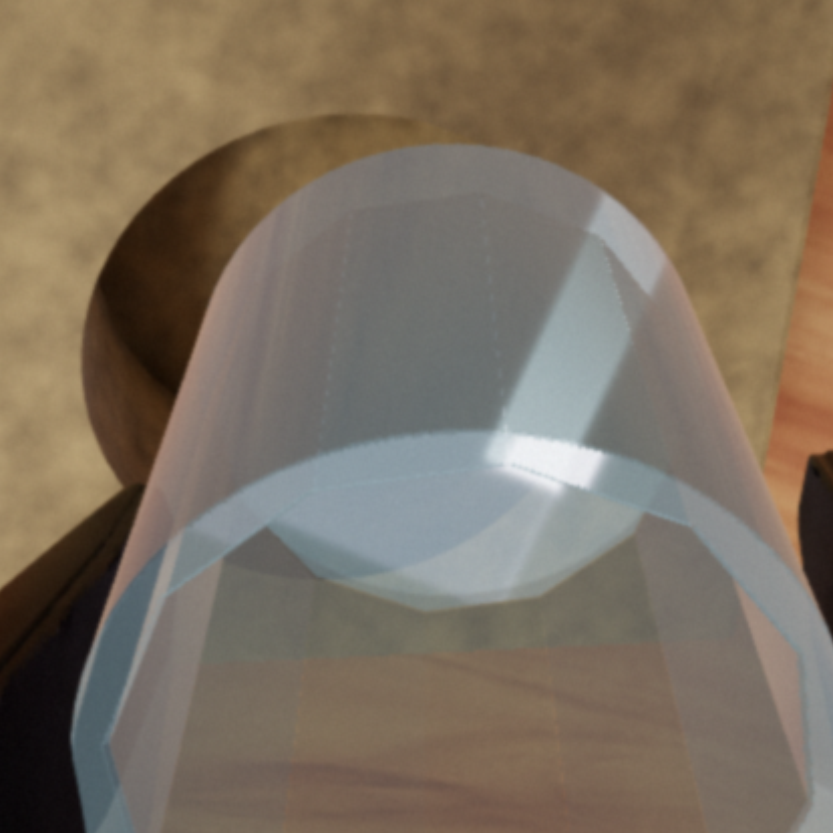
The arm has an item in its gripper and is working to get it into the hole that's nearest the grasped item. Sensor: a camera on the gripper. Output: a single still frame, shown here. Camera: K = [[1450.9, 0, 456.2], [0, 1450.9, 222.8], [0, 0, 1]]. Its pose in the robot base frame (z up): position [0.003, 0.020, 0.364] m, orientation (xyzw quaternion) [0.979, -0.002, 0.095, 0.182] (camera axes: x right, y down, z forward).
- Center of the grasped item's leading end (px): (450, 382)
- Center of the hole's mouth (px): (346, 361)
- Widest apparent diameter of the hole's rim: 517 px
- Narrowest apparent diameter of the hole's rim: 458 px
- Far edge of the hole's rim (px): (417, 563)
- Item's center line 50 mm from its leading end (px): (459, 646)
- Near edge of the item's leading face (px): (378, 152)
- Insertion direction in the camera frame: [-0.19, -0.36, 0.92]
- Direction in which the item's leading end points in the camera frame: [-0.02, -0.35, 0.93]
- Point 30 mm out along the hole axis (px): (380, 488)
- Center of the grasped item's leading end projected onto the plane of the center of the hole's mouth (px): (437, 351)
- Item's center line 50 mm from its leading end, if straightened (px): (554, 643)
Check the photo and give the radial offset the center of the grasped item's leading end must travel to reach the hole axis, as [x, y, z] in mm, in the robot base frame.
[-11.3, -0.7, 0.0]
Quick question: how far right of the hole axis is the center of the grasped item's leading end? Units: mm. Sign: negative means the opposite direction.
+11.0
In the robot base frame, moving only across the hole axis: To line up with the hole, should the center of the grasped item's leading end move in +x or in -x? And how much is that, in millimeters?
-x, 11.3 mm
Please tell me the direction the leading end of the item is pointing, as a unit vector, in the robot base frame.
[0.17, 0.00, -0.99]
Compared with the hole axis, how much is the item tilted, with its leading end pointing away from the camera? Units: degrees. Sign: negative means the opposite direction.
+3.0
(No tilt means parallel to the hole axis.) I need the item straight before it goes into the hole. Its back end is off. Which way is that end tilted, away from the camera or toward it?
Toward the camera.
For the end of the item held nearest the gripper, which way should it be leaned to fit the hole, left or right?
right
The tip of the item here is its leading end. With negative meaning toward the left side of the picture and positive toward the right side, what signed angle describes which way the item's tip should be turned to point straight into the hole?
-9.1°
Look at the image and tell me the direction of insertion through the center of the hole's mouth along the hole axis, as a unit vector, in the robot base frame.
[0.00, 0.00, -1.00]
